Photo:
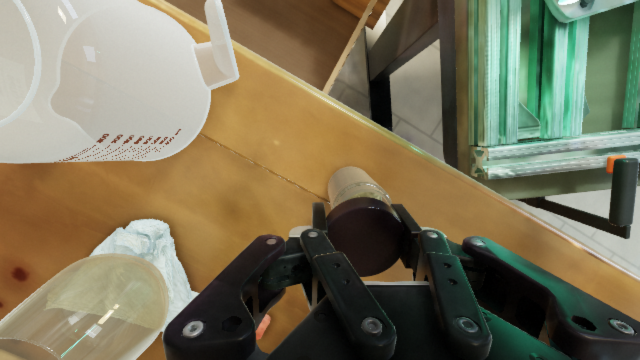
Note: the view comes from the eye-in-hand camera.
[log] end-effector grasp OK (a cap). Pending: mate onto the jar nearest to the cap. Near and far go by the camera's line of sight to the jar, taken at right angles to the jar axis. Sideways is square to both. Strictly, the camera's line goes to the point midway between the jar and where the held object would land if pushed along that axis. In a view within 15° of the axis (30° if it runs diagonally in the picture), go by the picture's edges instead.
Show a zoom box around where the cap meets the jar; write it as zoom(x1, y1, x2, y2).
zoom(280, 170, 420, 310)
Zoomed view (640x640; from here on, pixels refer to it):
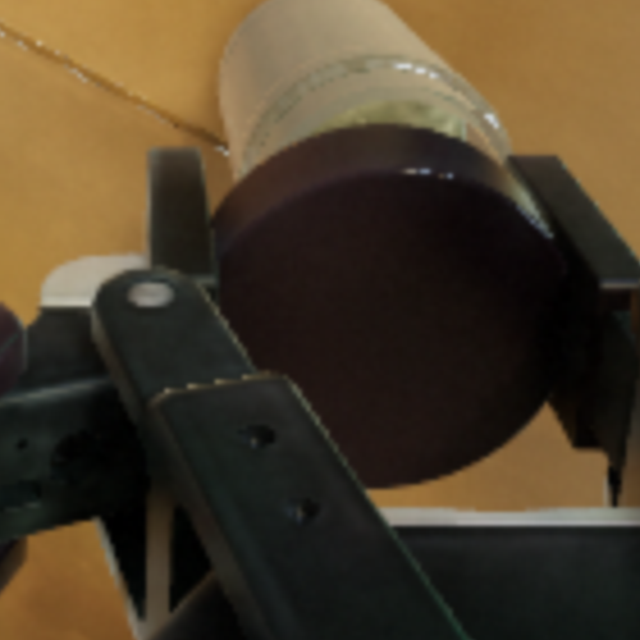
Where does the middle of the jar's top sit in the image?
(392, 219)
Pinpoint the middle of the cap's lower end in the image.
(369, 283)
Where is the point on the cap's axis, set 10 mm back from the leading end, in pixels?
(383, 330)
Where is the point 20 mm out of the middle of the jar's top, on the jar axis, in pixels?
(421, 273)
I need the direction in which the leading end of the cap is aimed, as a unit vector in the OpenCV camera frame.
[-0.03, -0.37, 0.93]
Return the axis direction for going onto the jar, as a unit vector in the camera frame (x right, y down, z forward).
[-0.02, -0.19, 0.98]
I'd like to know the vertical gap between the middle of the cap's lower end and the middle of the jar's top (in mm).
20.0 mm
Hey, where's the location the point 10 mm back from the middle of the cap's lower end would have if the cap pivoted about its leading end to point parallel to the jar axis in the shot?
(383, 316)
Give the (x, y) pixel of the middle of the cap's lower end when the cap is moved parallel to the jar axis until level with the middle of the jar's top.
(346, 228)
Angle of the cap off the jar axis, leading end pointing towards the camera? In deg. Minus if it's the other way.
10
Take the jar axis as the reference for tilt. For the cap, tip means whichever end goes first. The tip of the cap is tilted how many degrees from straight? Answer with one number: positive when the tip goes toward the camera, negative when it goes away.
+10°
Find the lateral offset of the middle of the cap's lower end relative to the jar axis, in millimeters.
6.6 mm
